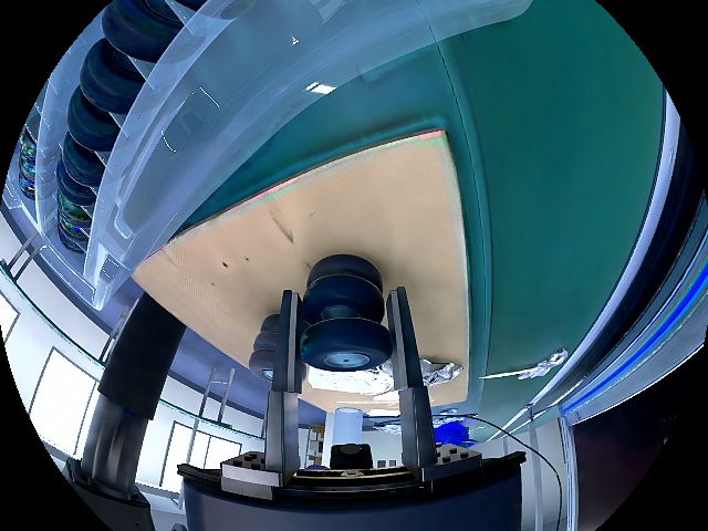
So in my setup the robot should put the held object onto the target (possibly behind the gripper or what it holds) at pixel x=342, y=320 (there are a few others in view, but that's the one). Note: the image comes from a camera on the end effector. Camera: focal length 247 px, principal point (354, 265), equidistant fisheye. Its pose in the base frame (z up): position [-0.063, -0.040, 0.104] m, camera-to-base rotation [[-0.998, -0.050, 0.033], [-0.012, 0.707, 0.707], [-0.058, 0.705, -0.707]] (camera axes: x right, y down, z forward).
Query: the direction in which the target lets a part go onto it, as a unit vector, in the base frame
[0.00, 0.00, -1.00]
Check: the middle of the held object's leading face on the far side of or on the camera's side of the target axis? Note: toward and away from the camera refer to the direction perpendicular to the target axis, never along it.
Camera's side
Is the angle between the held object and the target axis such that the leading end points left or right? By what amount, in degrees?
Left, 7°
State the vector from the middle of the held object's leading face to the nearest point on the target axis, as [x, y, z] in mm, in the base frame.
[2.7, 1.6, 0.0]
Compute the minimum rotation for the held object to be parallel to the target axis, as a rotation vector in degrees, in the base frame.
[5, 6, 0]
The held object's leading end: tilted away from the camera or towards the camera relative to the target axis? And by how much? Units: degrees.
Towards, 4°
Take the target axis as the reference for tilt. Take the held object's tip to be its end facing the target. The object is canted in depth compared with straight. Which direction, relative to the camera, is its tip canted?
Toward the camera
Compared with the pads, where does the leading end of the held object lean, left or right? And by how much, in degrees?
0°
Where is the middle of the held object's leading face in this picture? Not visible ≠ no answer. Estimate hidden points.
(345, 334)
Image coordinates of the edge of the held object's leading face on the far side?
(343, 349)
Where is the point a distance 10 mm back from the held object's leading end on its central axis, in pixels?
(346, 353)
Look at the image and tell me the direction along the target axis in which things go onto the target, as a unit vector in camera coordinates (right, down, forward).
[0.06, -0.71, 0.71]
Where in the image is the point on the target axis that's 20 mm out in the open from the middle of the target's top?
(338, 355)
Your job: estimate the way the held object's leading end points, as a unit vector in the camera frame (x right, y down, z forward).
[-0.05, -0.76, 0.65]
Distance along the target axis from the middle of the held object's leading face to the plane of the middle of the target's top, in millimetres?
9.2 mm
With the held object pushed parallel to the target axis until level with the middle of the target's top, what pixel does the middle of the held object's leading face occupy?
(347, 319)
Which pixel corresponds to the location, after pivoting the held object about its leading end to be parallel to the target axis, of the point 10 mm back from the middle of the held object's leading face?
(344, 353)
